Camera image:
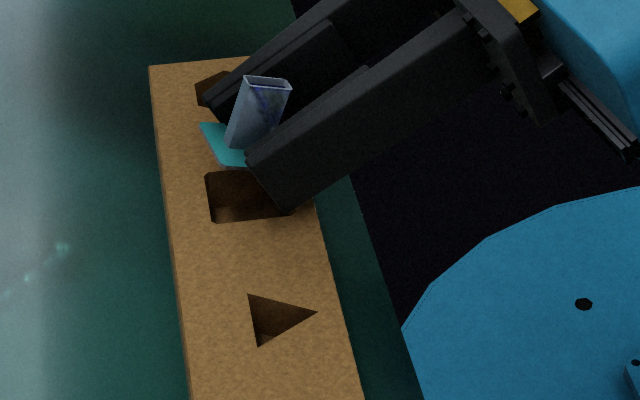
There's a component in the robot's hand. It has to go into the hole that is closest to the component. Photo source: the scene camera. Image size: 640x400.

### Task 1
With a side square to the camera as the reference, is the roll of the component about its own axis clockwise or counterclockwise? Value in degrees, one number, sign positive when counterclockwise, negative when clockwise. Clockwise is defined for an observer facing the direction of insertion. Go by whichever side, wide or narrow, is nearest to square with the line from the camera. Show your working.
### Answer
Across its lower end, its midline runs from (207, 150) to (279, 155)
Square to the camera, that would run from (205, 139) to (281, 165)
So it's rolled about 29° counterclockwise
=> 29
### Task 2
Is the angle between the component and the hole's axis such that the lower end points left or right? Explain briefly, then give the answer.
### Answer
Lower end at (243, 152)
20 mm back along its center line: (264, 92)
If it were straight, that would be at (240, 94)
The difference has a component of 24.1 px right
At about 3.69 px/mm, that's 24.1 / 3.69 = 6.5 mm
Its top leans asin(6.5 / 20) = 19° that way, so its lower end points left
=> Left
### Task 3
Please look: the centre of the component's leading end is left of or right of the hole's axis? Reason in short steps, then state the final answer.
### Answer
Lower end at (243, 152), hole at (249, 193)
Gap along the axis ≈ 12.3 mm
Pushed straight in, it lands at (245, 186)
Its miss has a component of 3.3 px left
Scale that way ≈ 3.53 px/mm
Offset = 3.3 / 3.53 = 0.9 mm
=> Left
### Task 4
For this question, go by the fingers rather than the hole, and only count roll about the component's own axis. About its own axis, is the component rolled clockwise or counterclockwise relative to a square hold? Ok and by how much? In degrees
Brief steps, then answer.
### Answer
Across its lower end, its midline runs from (207, 150) to (279, 155)
Square in the fingers, that would run from (208, 152) to (278, 153)
So it's rolled about 5° clockwise
=> Clockwise, 5 deg
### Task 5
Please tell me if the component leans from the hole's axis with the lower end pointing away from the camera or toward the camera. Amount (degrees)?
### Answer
Toward, 7 deg
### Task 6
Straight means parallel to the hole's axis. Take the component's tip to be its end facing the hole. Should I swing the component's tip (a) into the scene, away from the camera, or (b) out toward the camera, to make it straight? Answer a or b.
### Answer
a
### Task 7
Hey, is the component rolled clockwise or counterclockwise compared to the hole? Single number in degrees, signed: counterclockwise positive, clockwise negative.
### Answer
11
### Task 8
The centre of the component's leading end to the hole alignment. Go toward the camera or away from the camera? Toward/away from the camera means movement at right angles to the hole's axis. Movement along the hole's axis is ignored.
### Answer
Toward
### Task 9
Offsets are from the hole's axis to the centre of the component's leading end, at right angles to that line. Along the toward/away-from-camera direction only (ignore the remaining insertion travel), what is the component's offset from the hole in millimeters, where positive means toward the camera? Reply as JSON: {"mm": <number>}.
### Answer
{"mm": -3.1}
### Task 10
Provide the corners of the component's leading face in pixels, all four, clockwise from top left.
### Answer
(195, 128), (266, 133), (292, 177), (219, 173)
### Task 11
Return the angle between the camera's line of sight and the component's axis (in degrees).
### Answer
61 deg
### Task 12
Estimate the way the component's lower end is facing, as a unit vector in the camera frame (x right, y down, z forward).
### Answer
[-0.31, 0.81, 0.50]
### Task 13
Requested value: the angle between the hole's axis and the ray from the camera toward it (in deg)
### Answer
50 deg
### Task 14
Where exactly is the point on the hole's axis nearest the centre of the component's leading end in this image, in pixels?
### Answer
(247, 159)
